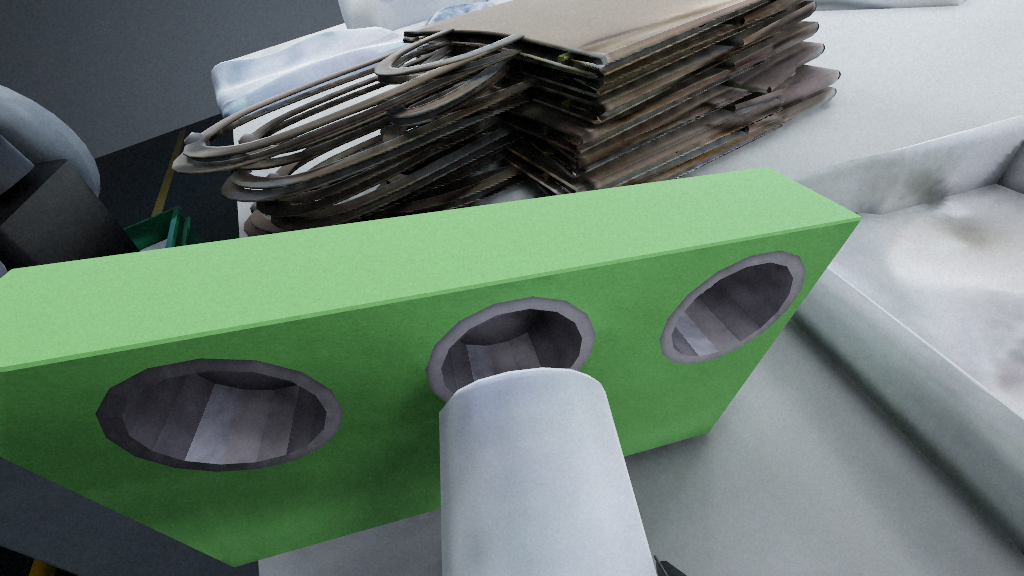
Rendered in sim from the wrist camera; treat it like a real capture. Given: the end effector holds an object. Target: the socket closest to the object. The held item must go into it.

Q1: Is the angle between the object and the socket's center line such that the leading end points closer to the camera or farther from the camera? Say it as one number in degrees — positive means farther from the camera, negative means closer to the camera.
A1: -12

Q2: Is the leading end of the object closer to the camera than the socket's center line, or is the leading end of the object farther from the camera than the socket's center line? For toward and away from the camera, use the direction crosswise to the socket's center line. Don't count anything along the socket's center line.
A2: Closer

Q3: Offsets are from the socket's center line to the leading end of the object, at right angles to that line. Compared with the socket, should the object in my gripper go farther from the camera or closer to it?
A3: It should go farther from the camera.

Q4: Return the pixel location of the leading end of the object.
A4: (521, 396)

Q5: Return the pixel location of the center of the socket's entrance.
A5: (514, 361)

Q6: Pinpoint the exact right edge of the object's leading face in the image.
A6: (598, 383)

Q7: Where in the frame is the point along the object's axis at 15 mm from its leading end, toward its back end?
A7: (532, 470)

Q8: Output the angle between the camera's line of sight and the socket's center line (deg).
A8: 54

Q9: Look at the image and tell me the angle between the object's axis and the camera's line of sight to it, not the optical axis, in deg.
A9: 72

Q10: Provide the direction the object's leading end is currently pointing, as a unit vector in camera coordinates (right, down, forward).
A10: [-0.13, -0.82, 0.56]

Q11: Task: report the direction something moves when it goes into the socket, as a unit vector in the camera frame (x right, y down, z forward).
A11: [-0.25, -0.64, 0.72]

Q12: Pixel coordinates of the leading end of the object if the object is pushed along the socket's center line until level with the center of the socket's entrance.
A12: (507, 352)

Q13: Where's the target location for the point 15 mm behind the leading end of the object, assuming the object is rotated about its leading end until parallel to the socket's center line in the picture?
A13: (542, 463)
